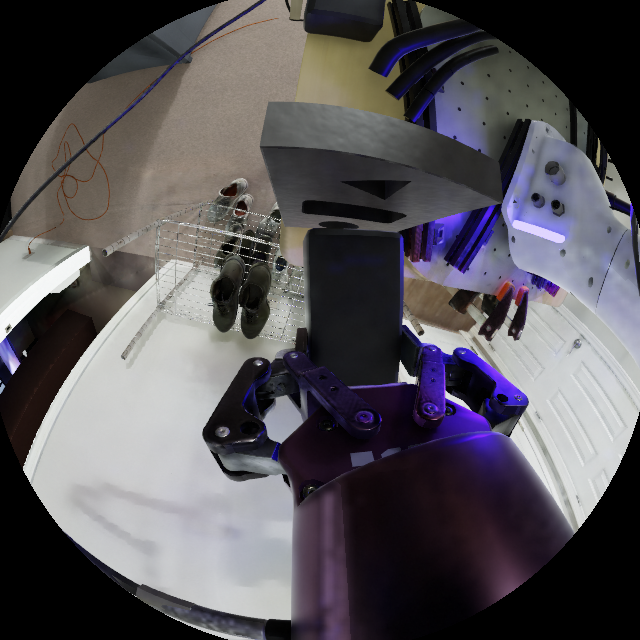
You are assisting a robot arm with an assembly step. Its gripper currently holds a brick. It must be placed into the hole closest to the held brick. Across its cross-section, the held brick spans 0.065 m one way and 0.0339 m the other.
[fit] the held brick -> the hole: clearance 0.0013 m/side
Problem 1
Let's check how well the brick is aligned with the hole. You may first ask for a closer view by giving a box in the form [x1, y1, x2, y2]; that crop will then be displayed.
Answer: [160, 100, 480, 420]
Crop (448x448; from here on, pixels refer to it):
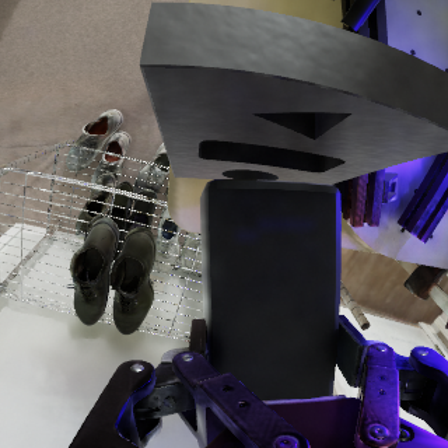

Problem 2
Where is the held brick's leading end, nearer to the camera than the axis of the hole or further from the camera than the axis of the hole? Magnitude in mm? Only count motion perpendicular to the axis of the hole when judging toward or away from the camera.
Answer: Can't tell exactly from this view: somewhere between 3 mm nearer and 9 mm further. A closer look or another angle would help.

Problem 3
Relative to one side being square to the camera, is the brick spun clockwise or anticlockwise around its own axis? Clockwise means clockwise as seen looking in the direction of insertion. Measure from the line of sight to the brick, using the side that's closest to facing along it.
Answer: clockwise

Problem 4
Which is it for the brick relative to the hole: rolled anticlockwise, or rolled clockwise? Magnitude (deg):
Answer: clockwise, 3°

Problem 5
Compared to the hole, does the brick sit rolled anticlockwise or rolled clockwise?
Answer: clockwise

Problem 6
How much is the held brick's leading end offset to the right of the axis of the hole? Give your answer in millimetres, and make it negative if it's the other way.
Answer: 0

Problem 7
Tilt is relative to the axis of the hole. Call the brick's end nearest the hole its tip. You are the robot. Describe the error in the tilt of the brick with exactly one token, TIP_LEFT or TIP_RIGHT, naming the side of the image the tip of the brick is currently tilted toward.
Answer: TIP_LEFT
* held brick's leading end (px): [268, 184]
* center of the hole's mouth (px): [269, 157]
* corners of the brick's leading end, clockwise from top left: [207, 177], [340, 183], [313, 192], [201, 189]
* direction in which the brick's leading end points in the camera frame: [-0.02, -0.98, -0.20]
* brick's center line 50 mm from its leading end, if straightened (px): [260, 285]
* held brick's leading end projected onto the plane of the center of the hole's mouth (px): [270, 159]
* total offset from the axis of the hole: 3 mm
